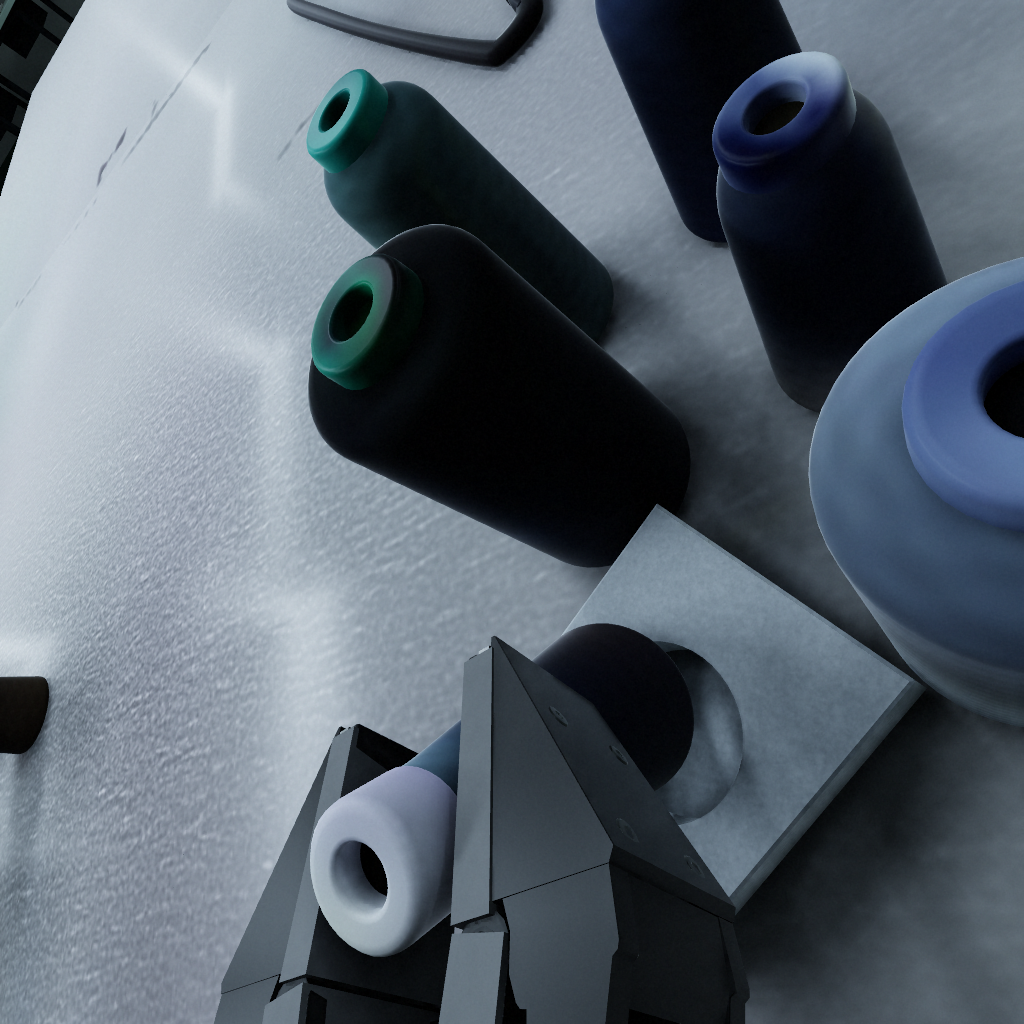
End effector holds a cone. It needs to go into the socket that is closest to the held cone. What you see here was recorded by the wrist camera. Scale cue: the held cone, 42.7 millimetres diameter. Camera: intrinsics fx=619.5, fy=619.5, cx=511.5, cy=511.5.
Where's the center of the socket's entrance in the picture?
(654, 729)
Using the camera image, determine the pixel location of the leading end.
(611, 706)
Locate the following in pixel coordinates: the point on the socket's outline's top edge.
(654, 641)
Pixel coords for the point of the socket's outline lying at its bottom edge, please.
(655, 824)
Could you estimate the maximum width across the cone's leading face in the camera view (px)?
176
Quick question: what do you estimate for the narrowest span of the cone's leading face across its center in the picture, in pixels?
149
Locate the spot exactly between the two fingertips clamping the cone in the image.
(462, 730)
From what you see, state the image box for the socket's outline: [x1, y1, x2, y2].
[580, 641, 743, 825]
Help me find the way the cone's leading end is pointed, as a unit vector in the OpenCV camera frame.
[0.50, 0.03, 0.87]
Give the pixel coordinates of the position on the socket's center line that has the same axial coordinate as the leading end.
(642, 728)
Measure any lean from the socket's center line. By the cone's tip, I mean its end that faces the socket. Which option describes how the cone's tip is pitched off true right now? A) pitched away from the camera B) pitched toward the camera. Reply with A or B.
A
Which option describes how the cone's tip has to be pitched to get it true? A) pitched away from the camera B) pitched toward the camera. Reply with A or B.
B
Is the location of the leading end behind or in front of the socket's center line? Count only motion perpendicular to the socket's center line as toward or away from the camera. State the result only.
Behind
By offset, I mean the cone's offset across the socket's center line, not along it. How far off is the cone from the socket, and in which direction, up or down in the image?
5 mm up
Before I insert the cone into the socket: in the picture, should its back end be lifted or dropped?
Lifted
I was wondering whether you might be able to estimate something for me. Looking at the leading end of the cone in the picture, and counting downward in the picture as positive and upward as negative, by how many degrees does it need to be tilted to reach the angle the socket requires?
+16°
